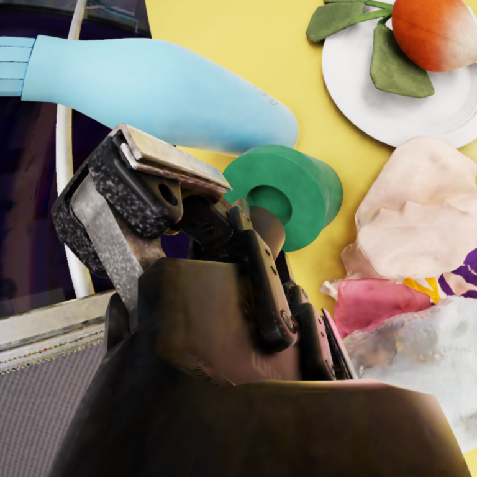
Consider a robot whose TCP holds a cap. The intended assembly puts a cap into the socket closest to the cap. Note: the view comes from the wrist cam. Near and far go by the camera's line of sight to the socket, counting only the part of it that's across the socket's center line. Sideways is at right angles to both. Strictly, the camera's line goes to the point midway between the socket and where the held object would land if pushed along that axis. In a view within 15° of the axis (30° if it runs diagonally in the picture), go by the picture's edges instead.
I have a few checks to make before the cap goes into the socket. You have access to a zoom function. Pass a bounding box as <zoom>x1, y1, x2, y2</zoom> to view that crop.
<zoom>210, 150, 340, 280</zoom>
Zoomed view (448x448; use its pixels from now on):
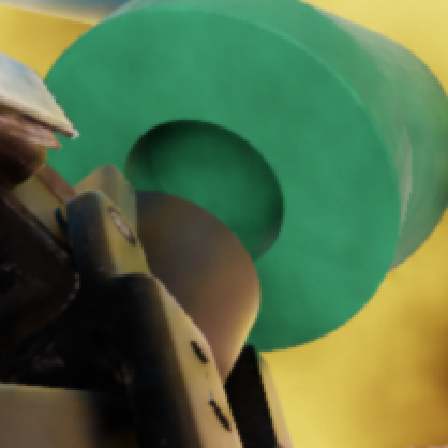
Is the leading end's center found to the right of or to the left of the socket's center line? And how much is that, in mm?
right, 2.6 mm
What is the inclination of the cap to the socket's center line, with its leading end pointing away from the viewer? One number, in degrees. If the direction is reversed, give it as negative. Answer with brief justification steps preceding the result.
Leading end at (163, 276)
10 mm back along its center line: (143, 308)
If it were straight, that would be at (143, 307)
The difference has a component of 0.6 px away from the viewer
At about 3.99 px/mm, that's 0.6 / 3.99 = 0.2 mm
Its back end leans asin(0.2 / 10) = 1° that way, so its leading end points toward the viewer
So: -1
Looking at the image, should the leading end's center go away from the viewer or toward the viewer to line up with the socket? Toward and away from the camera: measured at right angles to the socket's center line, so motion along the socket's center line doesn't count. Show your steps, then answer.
Leading end at (163, 276), socket at (201, 197)
Gap along the axis ≈ 35.6 mm
Pushed straight in, it lands at (223, 185)
Its miss has a component of 22.8 px toward the viewer
Scale that way ≈ 3.66 px/mm
Offset = 22.8 / 3.66 = 6.2 mm
So: away
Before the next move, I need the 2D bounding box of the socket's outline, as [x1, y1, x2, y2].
[123, 120, 283, 269]
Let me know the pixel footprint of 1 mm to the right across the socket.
4.5
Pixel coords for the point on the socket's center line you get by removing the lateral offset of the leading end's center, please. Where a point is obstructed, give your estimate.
(139, 288)
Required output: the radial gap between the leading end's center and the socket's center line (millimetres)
6.7 mm
